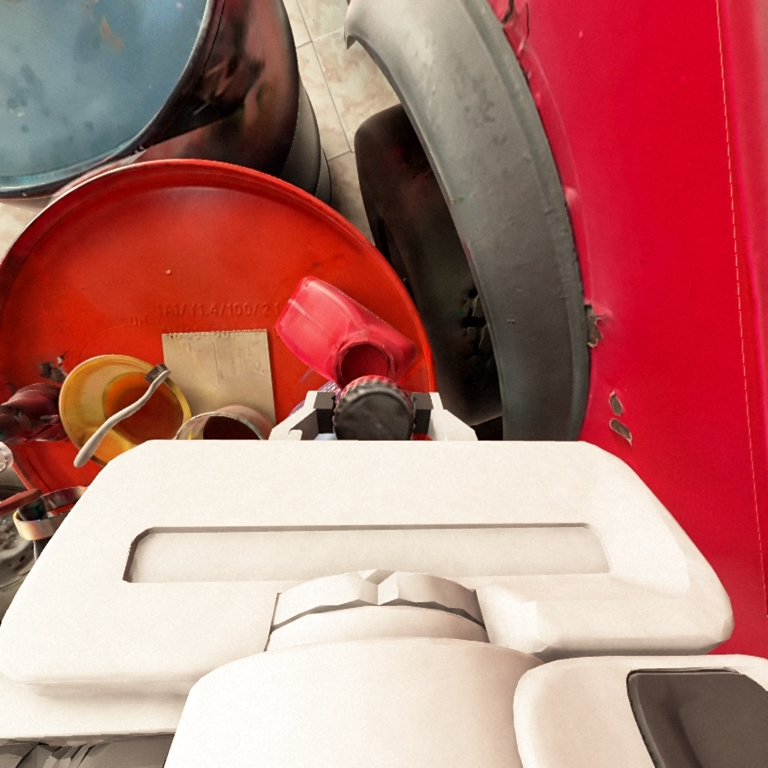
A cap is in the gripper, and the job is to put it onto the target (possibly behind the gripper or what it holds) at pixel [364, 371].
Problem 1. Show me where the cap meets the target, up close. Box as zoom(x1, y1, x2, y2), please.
zoom(290, 300, 480, 490)
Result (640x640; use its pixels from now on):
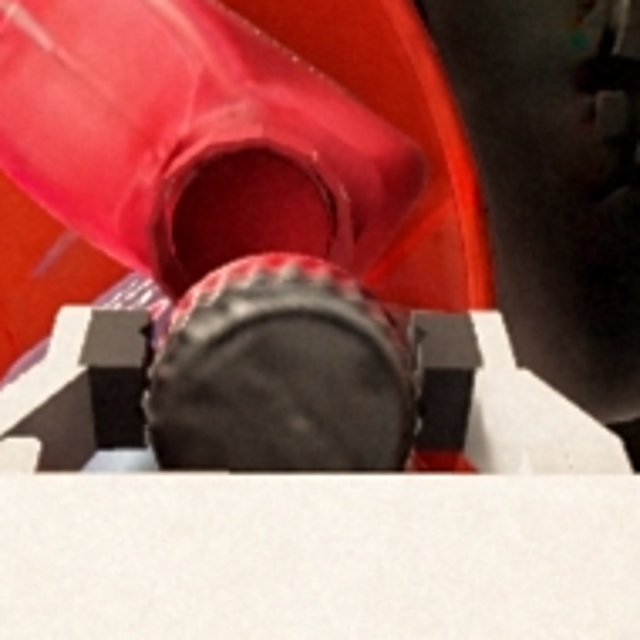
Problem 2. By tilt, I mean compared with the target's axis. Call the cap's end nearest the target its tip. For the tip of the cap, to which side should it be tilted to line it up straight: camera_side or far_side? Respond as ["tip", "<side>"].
["tip", "camera_side"]
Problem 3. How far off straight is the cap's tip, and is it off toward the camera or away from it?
8°, away from the camera
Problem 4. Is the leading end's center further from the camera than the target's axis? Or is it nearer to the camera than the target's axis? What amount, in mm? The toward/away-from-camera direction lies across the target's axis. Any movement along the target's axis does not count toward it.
Further, 22 mm
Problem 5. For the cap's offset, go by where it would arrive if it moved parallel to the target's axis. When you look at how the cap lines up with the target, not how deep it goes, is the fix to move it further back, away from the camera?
No
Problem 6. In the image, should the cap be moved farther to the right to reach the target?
No
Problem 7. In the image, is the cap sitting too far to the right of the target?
Yes
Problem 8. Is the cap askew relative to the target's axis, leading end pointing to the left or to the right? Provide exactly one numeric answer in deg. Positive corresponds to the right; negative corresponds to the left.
0
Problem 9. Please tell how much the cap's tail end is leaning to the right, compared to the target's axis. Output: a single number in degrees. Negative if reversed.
0
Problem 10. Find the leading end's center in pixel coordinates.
(281, 381)
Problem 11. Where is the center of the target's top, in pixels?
(250, 241)
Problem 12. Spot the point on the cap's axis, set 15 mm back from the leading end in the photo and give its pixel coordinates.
(282, 401)
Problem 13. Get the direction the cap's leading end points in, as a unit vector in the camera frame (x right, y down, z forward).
[-0.04, -0.12, 0.99]
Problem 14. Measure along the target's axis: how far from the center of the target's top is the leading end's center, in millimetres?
Unclear when looking along the axis: about 3 to 24 mm. A side view would help.
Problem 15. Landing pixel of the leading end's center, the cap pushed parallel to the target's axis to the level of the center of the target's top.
(280, 353)
